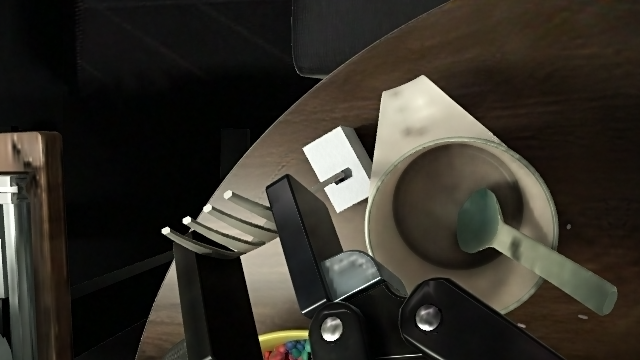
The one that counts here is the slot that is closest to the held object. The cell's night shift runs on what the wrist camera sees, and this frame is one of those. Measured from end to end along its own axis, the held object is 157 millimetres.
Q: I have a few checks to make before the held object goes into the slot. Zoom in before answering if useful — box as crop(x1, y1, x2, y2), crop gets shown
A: crop(300, 120, 400, 220)
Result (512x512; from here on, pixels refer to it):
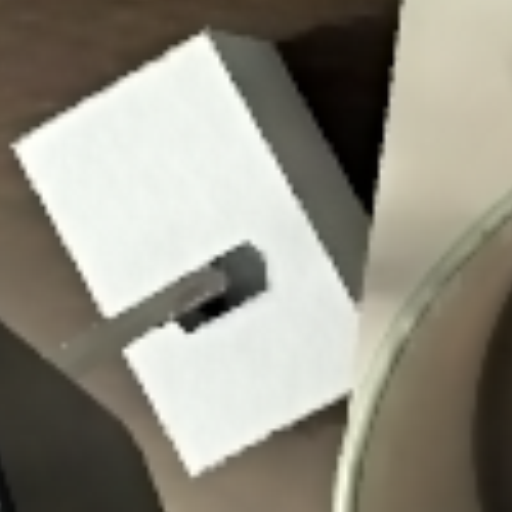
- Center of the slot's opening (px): (216, 287)

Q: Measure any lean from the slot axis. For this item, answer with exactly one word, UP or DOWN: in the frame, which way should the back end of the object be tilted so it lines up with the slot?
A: UP

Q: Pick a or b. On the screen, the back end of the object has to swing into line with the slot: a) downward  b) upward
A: b
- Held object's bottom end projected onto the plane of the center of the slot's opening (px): (240, 283)
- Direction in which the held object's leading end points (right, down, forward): [0.20, -0.11, 0.97]
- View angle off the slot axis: 12 degrees

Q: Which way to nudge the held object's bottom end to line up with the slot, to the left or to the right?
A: Left

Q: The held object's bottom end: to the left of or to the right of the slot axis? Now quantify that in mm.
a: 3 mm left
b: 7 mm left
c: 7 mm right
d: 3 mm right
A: d
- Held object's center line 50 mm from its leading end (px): (80, 362)

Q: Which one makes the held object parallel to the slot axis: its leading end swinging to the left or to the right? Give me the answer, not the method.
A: Right

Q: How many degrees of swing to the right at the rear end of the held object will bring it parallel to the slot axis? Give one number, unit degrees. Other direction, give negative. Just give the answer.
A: -2
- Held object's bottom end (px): (185, 298)
